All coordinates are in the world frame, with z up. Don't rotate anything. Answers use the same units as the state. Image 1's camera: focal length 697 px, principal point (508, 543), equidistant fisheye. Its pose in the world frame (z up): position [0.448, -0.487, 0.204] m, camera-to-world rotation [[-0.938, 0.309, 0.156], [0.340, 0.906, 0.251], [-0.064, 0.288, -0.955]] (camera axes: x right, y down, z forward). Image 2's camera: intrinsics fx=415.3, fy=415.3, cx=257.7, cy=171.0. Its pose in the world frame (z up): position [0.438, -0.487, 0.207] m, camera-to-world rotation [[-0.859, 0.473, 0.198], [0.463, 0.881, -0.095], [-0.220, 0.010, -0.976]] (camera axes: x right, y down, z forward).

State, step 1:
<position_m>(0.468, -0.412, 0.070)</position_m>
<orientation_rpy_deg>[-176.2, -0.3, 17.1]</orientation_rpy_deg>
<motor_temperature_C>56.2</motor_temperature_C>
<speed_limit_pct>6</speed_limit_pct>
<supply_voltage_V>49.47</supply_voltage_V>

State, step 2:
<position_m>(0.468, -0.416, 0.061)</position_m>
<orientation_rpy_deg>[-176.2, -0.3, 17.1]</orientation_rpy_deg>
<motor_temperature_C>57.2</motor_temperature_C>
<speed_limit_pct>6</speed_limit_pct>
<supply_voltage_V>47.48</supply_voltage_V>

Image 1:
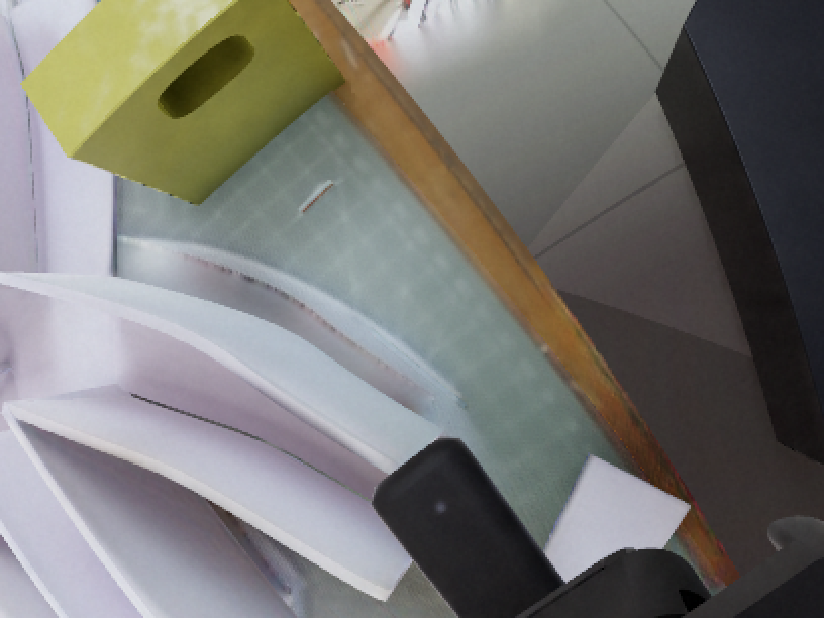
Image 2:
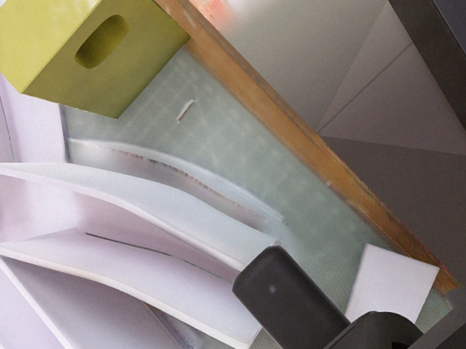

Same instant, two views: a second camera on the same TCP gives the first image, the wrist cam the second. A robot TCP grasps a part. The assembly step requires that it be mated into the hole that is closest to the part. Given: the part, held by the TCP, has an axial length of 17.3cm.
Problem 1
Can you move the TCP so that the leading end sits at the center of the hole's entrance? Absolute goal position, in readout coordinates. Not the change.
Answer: (0.483, -0.522, 0.055)
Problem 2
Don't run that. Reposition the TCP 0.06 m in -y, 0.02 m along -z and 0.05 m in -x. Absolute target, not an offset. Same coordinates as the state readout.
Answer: (0.418, -0.476, 0.041)
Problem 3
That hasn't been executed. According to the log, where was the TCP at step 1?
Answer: (0.468, -0.412, 0.070)
